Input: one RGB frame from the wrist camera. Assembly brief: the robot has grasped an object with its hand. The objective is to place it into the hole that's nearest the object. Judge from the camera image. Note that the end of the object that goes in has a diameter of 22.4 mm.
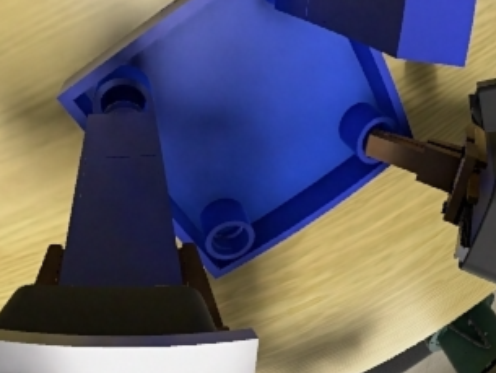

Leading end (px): (123, 118)
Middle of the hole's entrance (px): (123, 107)
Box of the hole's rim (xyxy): [99, 84, 147, 129]
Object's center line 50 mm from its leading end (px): (123, 173)
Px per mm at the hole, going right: 2.0
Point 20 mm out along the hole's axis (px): (122, 122)
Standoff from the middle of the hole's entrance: 1.7 mm
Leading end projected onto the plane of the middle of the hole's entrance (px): (123, 117)

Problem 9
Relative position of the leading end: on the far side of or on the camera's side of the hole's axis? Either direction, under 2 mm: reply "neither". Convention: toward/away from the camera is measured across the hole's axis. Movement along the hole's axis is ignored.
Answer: Far side

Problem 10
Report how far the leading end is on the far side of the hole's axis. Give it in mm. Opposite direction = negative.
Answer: 5.2

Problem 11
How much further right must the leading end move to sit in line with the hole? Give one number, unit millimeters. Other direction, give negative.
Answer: -0.4

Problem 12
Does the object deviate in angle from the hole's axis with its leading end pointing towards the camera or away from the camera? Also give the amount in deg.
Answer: Towards, 4°

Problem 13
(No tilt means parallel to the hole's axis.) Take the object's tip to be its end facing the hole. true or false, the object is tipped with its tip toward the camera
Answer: true

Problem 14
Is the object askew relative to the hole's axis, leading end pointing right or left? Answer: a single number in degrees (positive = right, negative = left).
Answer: -1
